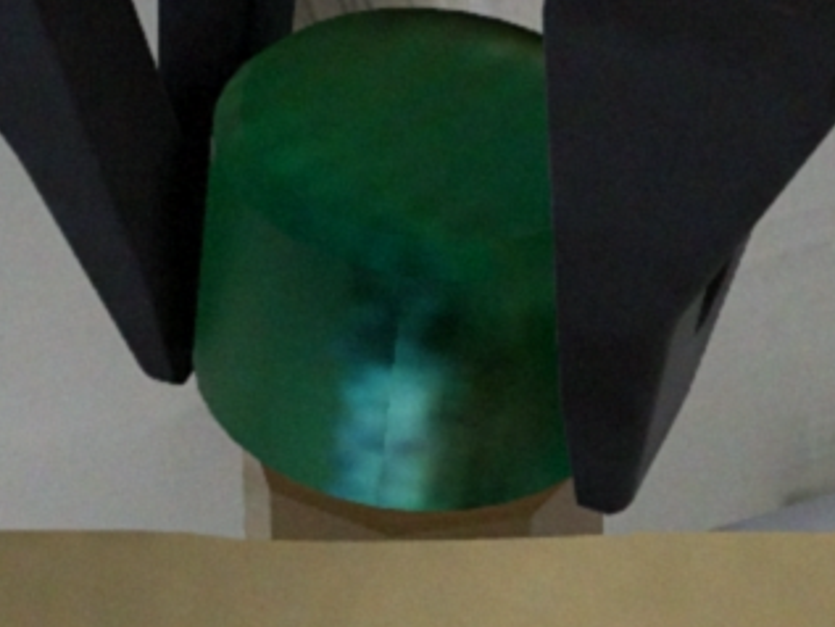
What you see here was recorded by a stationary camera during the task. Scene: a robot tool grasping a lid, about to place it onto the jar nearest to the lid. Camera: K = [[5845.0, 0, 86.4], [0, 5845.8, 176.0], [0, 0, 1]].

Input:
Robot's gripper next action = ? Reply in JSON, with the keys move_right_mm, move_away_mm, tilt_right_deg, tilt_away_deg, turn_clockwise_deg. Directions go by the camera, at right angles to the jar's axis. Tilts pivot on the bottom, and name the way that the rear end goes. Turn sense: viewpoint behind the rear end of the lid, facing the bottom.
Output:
{"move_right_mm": 0.9, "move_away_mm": 0.1, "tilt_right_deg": -5, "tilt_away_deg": 2, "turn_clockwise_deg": 0}
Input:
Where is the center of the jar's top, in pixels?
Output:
(421, 425)
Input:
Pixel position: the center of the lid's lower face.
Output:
(408, 370)
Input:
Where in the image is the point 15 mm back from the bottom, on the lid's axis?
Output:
(423, 207)
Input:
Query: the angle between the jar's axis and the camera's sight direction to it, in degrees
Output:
52.8
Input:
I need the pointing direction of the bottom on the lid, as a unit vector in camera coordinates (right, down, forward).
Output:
[-0.04, 0.80, 0.60]
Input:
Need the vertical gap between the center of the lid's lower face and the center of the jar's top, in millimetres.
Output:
5
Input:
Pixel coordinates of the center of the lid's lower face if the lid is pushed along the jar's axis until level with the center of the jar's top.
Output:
(409, 426)
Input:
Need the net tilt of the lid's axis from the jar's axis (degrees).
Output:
5.3
